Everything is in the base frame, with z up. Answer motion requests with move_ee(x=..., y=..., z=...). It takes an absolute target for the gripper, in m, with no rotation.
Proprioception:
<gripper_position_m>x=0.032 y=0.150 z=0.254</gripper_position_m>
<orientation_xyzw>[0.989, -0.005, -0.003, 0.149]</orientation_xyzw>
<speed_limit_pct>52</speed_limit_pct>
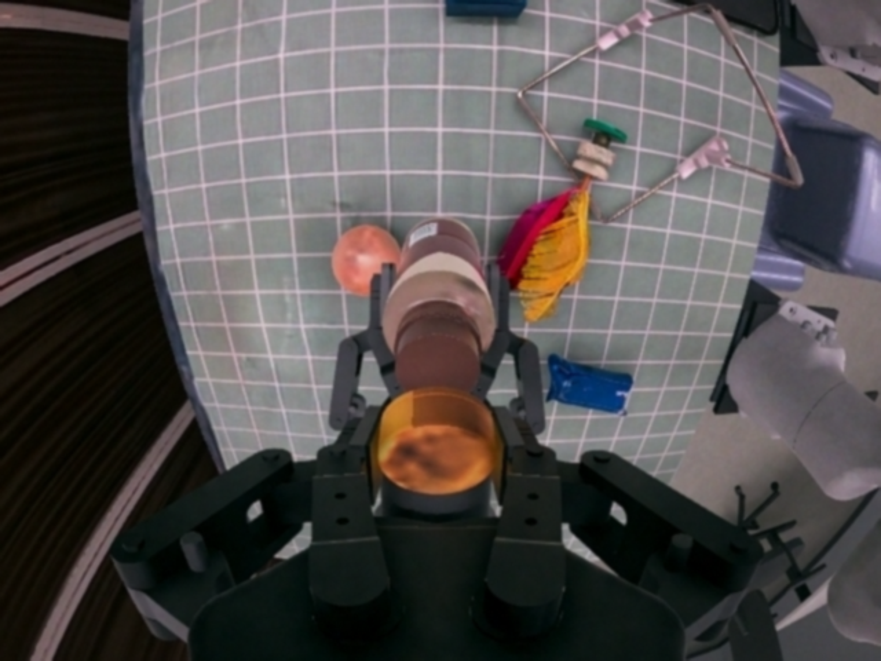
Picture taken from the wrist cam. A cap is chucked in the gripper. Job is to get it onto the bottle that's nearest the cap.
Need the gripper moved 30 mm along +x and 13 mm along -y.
move_ee(x=0.062, y=0.137, z=0.254)
